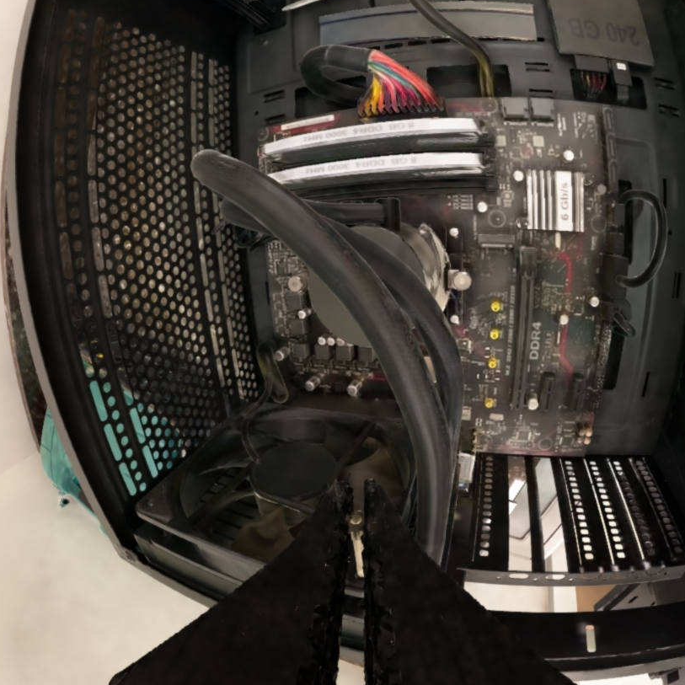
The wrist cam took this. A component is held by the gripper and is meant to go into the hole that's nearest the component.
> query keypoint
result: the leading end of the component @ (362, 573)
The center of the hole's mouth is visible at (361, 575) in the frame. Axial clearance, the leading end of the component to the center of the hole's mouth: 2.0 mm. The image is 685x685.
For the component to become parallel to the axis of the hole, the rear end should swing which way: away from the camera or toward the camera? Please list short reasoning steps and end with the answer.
If it were straight, the component would be seen about 36° from end-on
It's seen about 26° from end-on
Its rear end leans 36 - 26 = 10° toward the camera, so its leading end points away from the camera
Final answer: Away
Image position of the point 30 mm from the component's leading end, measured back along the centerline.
(357, 530)
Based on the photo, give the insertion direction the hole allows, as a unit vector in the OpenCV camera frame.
[0.06, 0.95, 0.30]
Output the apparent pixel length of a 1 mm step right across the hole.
2.8
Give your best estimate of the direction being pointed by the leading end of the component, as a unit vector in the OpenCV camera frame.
[0.07, 0.88, 0.48]
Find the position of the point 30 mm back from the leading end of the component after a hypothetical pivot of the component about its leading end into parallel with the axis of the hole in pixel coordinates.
(357, 515)
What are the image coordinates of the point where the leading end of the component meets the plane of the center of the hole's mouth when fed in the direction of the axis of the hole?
(362, 576)
